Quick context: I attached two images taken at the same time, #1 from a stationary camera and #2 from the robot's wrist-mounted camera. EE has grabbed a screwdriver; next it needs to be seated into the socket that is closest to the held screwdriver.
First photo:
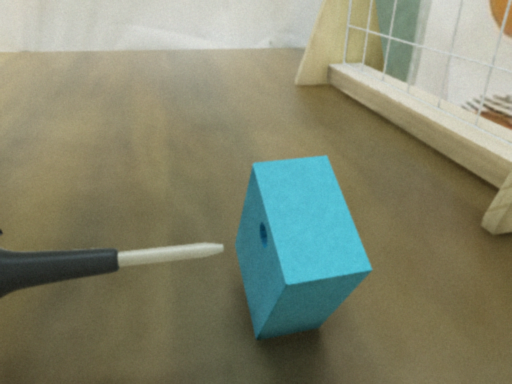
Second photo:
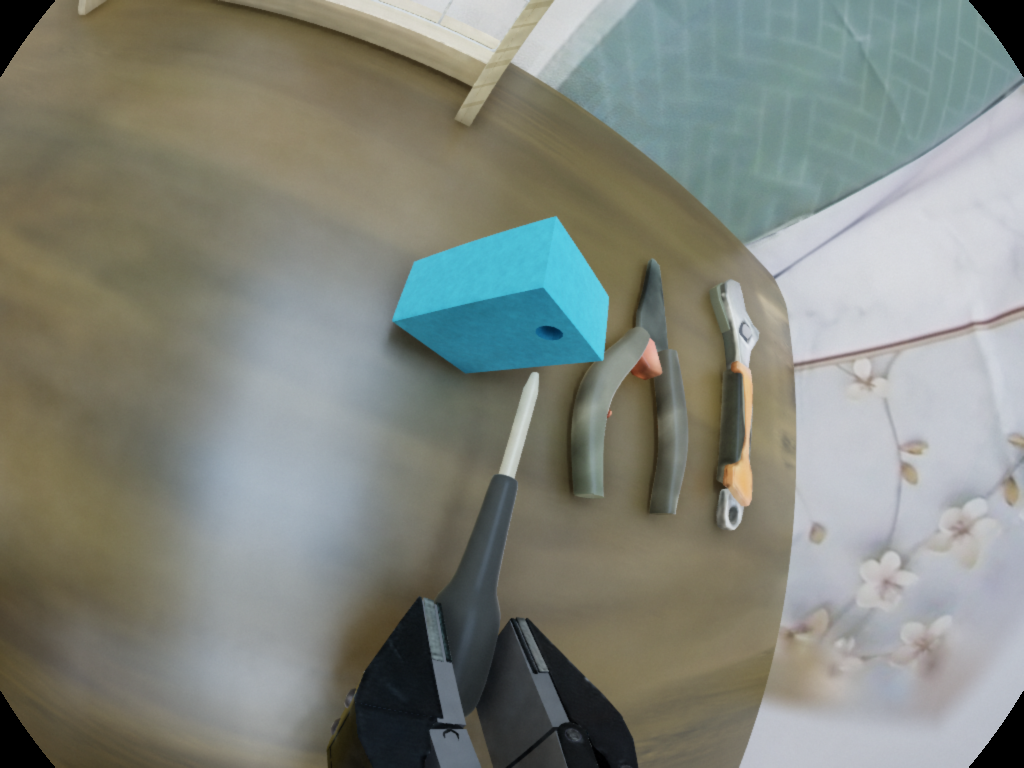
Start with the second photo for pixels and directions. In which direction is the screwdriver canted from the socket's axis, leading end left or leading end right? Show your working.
Leading end at (535, 373)
50 mm back along its center line: (491, 529)
If it were straight, that would be at (505, 532)
The difference has a component of 14.9 px left
At about 3.53 px/mm, that's 14.9 / 3.53 = 4.2 mm
Its back end leans asin(4.2 / 50) = 5° that way, so its leading end points right
Answer: Right

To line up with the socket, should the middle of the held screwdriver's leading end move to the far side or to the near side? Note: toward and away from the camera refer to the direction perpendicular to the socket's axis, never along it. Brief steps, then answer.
The second photo: leading end at (535, 373), socket at (549, 333)
The first photo: leading end at (223, 247), socket at (263, 235)
Let g be the gap along the axis, d the offset away from the second photo's camera, and s the offset to the right in the second photo
s ≈ -2.0 mm
In the second photo it looks 13.4 mm out along the axis: 0.87 g + 0.49 d = 13.4
In the first photo it looks 2.3 mm across the axis (down is positive): 0.99 d + 0.13 s = 2.3
Solving: g = 13.9 mm, d = 2.6 mm
Answer: Near side

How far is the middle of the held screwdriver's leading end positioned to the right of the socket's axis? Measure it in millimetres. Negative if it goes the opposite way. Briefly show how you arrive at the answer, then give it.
Leading end at (535, 373), socket at (549, 333)
Gap along the axis ≈ 13.9 mm
Pushed straight in, it lands at (542, 335)
Its miss has a component of 6.2 px left
Scale that way ≈ 3.04 px/mm
Offset = 6.2 / 3.04 = 2.0 mm
Answer: -2.0

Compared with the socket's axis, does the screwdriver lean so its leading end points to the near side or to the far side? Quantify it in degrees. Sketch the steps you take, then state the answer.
If it were straight, the screwdriver would be seen about 66° from end-on
It's seen about 65° from end-on
Its back end leans 66 - 65 = 1° to the near side, so its leading end points to the far side
Answer: Far side, 1°

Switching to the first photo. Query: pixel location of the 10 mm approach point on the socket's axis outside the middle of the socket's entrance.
(234, 239)

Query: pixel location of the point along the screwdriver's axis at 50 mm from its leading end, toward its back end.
(67, 264)

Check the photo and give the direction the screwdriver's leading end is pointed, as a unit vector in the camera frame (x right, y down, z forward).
[0.98, -0.09, 0.16]

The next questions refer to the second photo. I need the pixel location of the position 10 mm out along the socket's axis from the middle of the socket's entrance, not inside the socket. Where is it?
(544, 360)

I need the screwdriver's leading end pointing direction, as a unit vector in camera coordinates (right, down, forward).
[0.27, -0.88, 0.39]

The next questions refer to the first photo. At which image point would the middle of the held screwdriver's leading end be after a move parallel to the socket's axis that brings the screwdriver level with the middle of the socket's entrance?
(262, 241)

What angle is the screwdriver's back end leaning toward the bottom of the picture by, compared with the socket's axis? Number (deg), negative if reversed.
-2

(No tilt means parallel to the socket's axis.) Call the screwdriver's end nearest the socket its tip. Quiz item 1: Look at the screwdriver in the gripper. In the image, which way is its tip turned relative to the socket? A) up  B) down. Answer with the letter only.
B

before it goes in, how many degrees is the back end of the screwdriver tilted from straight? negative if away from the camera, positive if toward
-5°
